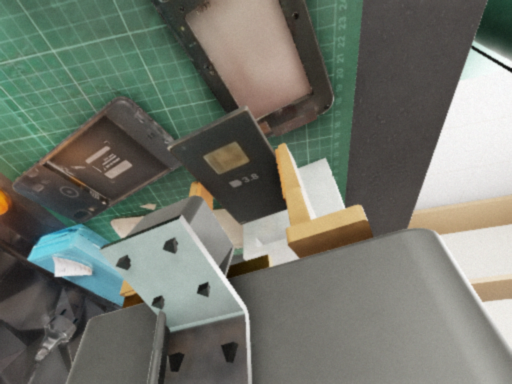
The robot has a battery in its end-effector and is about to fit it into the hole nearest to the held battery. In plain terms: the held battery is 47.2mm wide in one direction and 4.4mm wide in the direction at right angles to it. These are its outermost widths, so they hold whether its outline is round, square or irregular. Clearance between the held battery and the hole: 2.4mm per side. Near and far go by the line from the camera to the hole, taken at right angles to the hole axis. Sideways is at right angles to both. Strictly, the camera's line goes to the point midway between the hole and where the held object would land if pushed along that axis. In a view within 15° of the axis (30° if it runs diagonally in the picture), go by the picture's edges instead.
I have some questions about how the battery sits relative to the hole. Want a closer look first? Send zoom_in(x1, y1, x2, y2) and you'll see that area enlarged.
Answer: zoom_in(180, 70, 390, 280)
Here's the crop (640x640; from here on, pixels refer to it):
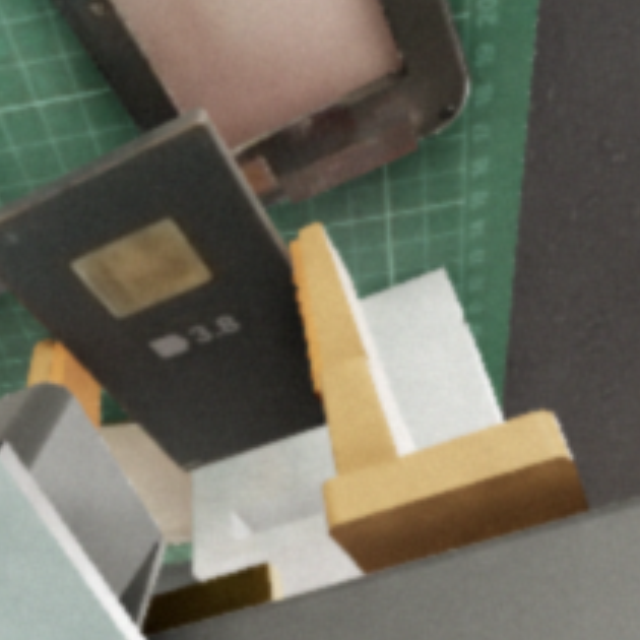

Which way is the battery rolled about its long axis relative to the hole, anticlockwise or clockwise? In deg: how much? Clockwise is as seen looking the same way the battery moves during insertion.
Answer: 1° clockwise

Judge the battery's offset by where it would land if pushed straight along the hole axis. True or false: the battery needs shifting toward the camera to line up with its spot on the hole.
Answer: False

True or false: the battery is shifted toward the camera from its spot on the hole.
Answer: True
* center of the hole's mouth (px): x=325, y=496
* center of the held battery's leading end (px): x=276, y=436
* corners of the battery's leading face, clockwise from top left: x=184, y=459, x=375, y=394, x=377, y=410, x=183, y=474
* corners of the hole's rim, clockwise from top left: x=232, y=510, x=422, y=449, x=430, y=479, x=233, y=540
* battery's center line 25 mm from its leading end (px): x=223, y=368
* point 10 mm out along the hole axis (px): x=310, y=475
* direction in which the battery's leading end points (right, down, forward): [0.46, 0.60, 0.66]
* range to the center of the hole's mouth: 20.4 cm
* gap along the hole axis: 30.8 mm
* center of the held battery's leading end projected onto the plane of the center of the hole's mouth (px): x=328, y=504
